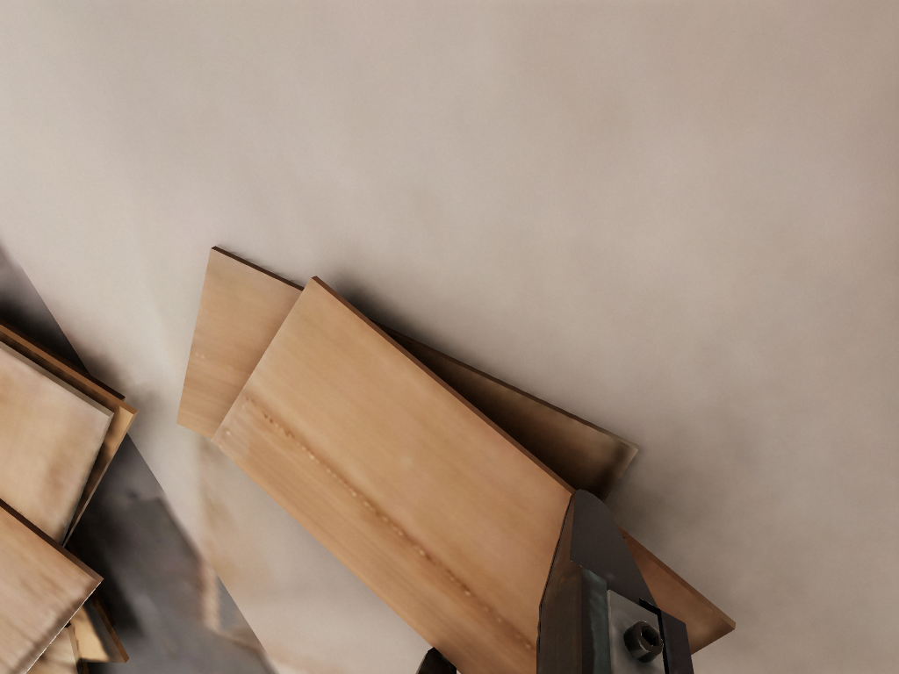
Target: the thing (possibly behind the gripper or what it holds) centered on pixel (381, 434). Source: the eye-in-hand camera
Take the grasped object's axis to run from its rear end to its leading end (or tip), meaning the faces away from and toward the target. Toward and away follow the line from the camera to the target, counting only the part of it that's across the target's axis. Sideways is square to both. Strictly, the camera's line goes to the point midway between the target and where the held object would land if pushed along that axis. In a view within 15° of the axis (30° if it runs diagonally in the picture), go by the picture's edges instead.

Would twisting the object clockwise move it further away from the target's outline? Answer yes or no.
Yes
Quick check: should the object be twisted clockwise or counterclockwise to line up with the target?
counterclockwise
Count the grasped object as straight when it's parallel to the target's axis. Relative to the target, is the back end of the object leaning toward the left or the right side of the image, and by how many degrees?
Toward the left side, 12 degrees
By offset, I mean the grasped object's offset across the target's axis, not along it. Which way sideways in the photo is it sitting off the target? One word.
right
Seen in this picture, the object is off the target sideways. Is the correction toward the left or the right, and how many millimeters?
Toward the left, 21.0 mm
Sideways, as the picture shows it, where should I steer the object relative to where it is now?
Further left
